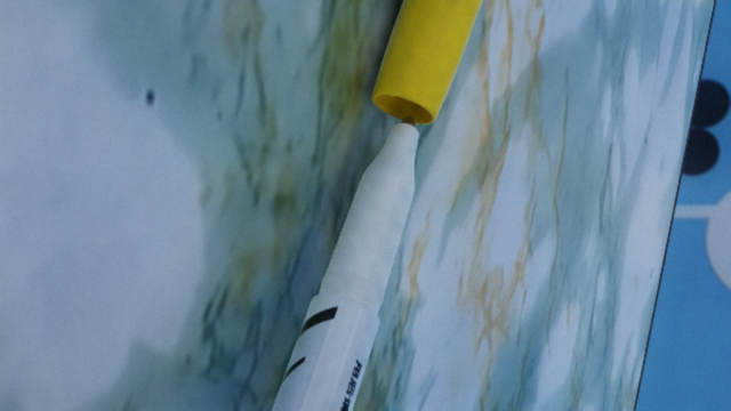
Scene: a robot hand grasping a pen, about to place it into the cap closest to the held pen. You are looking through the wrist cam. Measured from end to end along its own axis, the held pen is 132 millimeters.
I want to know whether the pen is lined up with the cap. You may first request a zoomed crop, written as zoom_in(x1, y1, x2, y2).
zoom_in(310, 80, 540, 310)
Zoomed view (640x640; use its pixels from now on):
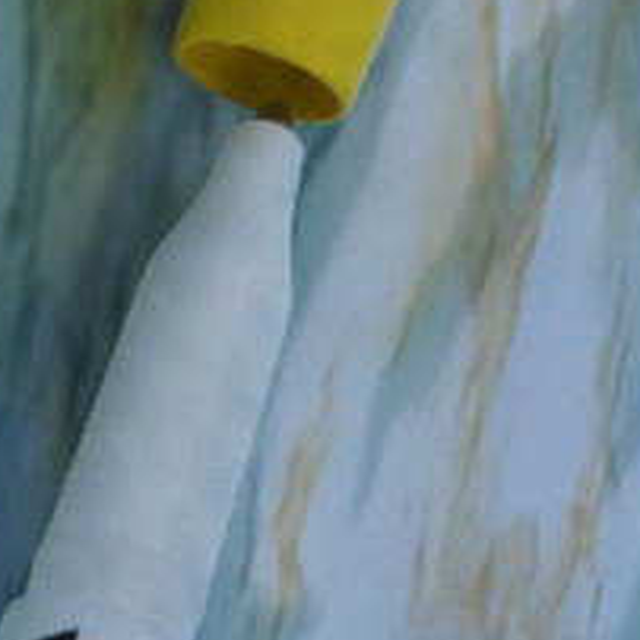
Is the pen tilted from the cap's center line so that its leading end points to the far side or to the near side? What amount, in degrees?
Far side, 11 degrees
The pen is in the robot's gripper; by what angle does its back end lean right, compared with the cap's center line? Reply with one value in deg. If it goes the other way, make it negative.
1
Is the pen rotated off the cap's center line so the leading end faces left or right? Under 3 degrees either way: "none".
none
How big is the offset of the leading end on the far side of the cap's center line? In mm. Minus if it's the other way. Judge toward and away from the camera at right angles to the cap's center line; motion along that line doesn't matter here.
0.3
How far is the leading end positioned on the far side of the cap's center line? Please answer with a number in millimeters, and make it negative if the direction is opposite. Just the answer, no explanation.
0.3
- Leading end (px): [281, 103]
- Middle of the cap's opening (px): [259, 81]
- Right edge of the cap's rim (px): [338, 110]
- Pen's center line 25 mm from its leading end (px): [147, 501]
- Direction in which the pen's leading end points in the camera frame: [0.30, -0.86, 0.41]
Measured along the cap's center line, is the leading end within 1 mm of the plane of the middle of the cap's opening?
Yes
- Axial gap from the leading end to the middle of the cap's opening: 0.6 mm
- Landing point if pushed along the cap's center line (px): [284, 93]
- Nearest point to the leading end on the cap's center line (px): [256, 91]
